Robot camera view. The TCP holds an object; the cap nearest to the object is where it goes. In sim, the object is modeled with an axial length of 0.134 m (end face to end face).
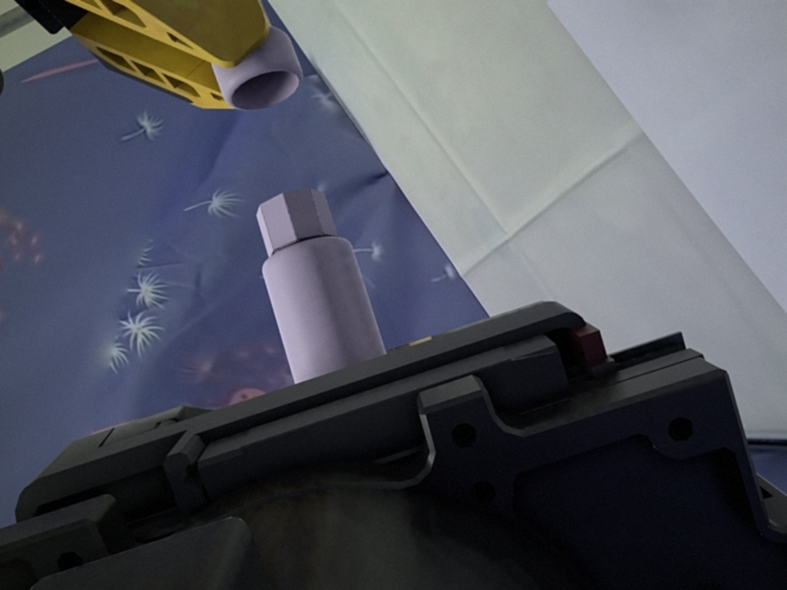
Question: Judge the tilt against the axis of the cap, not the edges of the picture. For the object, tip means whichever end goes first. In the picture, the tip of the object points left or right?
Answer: right

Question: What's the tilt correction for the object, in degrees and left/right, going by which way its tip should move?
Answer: 3° left

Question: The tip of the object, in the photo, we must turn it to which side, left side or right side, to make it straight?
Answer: left

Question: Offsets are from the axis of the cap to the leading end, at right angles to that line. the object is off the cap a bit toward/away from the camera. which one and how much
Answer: toward, 11.8 mm

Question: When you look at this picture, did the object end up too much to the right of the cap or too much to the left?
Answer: left
